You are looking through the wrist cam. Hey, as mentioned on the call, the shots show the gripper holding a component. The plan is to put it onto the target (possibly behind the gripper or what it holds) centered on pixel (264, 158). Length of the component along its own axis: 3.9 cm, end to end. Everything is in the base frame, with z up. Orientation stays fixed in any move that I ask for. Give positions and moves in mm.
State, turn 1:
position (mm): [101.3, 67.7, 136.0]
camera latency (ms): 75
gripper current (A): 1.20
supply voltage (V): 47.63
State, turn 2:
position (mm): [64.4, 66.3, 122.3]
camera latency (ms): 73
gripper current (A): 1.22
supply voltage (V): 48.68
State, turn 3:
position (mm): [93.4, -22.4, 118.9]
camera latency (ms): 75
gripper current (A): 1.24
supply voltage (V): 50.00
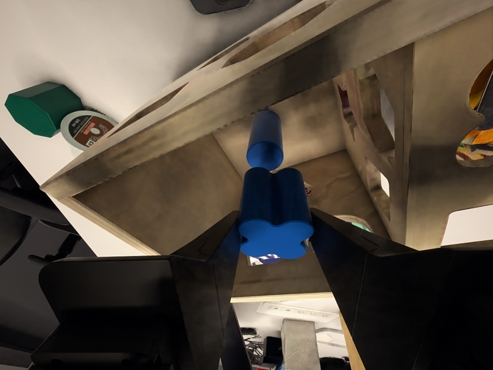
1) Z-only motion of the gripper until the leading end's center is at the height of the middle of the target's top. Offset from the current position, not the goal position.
[0.0, 0.0, -31.1]
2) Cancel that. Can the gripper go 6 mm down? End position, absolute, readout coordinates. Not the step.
[93.4, -22.4, 112.9]
